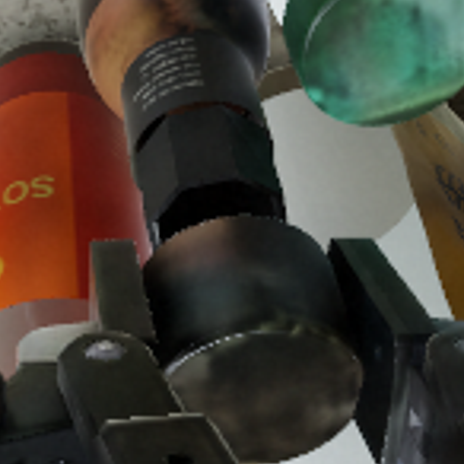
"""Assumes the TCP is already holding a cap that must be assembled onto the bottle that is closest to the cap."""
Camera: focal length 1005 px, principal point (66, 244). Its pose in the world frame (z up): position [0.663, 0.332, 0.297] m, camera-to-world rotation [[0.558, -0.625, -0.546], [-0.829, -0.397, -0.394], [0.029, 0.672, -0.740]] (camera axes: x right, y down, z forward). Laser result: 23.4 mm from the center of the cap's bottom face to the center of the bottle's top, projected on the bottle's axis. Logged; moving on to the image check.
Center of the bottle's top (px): (218, 229)
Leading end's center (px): (232, 291)
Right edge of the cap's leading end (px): (332, 271)
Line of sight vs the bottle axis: 43 degrees
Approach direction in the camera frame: [-0.03, -0.67, 0.74]
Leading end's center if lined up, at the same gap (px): (237, 318)
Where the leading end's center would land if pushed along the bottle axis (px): (213, 202)
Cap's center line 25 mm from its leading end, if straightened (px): (257, 407)
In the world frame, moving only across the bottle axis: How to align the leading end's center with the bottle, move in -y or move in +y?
-y
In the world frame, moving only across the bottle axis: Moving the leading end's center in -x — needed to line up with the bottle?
Yes
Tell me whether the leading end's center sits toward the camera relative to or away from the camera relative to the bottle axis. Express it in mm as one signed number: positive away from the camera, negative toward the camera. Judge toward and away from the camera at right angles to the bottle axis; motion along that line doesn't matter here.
-6.9
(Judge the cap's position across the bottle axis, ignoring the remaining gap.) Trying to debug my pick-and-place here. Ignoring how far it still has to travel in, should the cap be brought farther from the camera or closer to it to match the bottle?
Farther
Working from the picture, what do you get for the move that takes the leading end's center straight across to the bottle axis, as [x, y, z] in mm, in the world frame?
[-4.7, -5.1, 0.0]
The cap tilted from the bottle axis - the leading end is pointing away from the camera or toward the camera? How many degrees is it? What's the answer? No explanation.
Away, 2 degrees
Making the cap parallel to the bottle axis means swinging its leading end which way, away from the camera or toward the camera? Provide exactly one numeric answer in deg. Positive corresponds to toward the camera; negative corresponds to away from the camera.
2
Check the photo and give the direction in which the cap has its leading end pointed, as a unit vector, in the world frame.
[-0.02, -0.02, -1.00]
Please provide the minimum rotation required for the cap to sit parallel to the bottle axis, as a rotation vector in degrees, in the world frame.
[1, -1, 0]
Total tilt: 2 degrees
